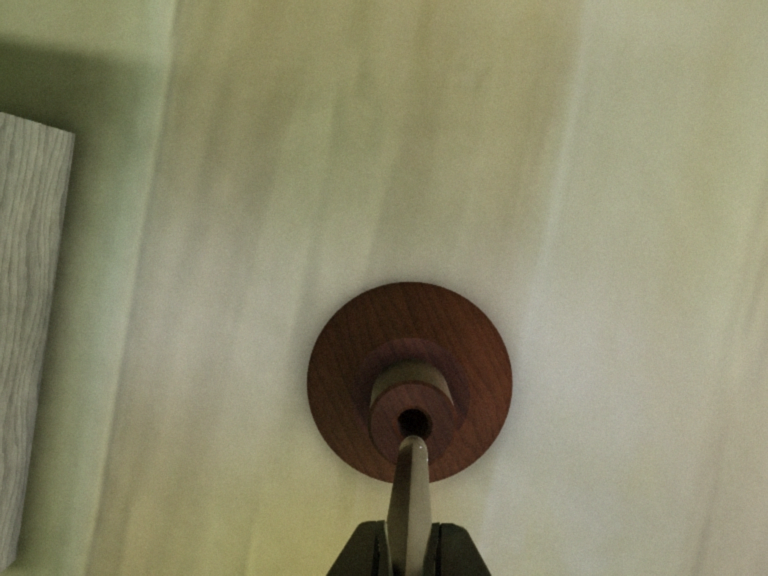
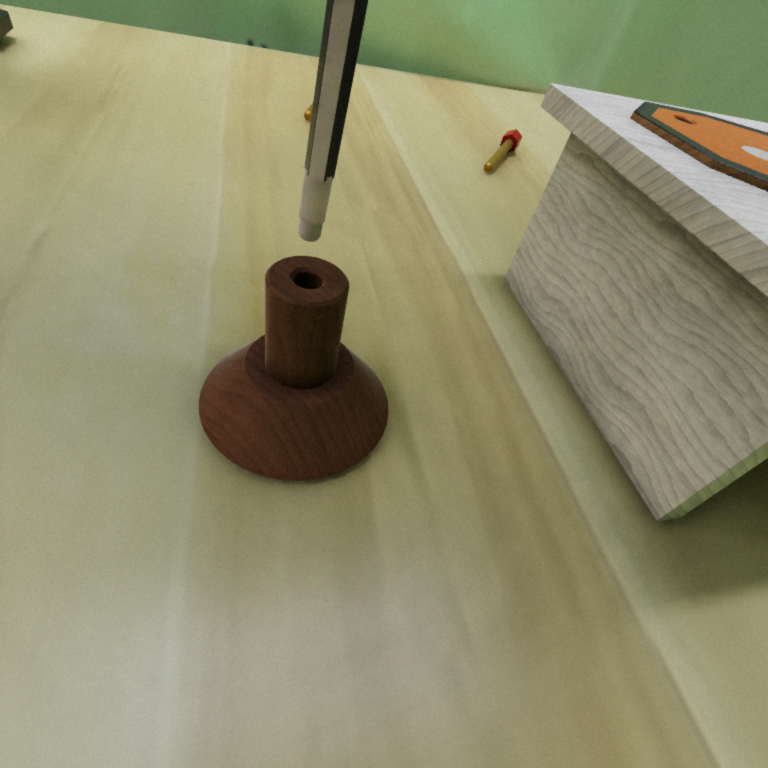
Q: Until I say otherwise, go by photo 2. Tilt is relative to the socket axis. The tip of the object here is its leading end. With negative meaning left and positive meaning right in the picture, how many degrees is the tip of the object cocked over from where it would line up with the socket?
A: -4°
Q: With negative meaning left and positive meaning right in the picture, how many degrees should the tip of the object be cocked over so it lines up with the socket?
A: 4°
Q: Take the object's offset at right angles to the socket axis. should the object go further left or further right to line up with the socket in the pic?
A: further right
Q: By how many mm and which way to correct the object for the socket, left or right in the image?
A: 1 mm right
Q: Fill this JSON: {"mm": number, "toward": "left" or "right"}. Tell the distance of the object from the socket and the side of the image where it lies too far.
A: {"mm": 1, "toward": "left"}
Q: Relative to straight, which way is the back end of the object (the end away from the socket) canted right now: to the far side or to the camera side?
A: Camera side
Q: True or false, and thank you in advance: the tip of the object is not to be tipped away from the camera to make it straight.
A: True
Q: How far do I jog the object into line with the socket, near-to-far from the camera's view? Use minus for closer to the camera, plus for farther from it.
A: -3 mm
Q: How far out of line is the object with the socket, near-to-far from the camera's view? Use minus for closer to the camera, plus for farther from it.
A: +3 mm
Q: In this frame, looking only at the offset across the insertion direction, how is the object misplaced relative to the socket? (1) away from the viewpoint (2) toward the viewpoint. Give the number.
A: 1
